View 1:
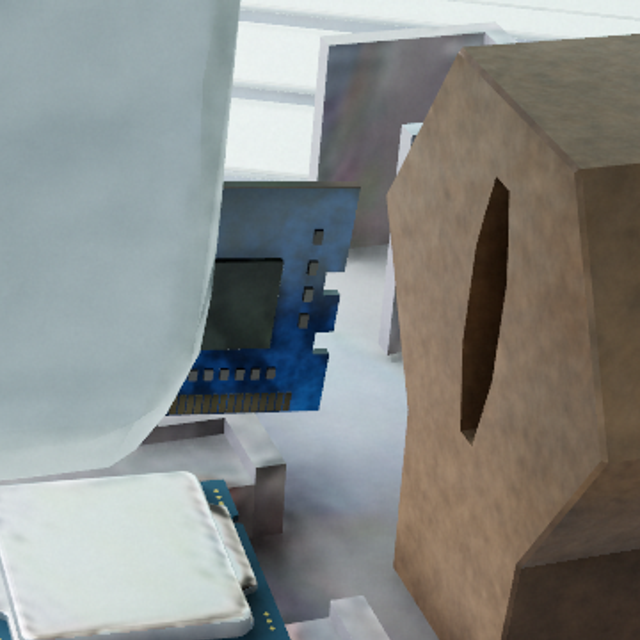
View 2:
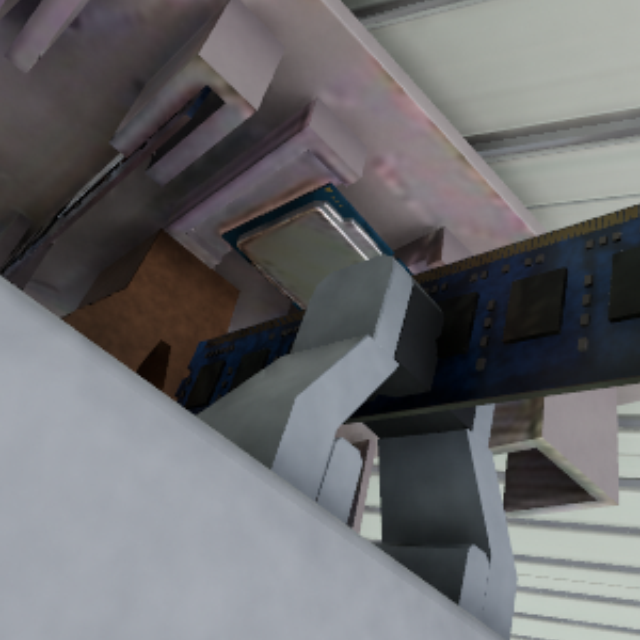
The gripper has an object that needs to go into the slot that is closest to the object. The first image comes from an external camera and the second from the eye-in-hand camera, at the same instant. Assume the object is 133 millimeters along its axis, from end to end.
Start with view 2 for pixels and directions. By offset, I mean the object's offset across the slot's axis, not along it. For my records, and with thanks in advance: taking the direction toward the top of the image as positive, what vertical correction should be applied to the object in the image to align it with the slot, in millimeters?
+3 mm

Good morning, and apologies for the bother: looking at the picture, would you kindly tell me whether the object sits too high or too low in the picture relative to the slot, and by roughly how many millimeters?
Too low, by 3 mm

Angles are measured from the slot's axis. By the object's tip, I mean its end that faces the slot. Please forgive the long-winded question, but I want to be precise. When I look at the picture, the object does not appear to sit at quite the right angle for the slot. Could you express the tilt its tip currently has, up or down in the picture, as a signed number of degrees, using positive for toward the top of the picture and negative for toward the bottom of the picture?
+5.3°

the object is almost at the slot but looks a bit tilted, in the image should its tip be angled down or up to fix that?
its tip should be angled down.

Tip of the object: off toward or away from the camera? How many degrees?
Away, 1.6°

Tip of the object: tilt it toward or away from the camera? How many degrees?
Toward, 1.6°

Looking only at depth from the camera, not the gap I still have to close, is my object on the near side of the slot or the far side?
It's on the near side.

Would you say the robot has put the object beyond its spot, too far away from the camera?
No
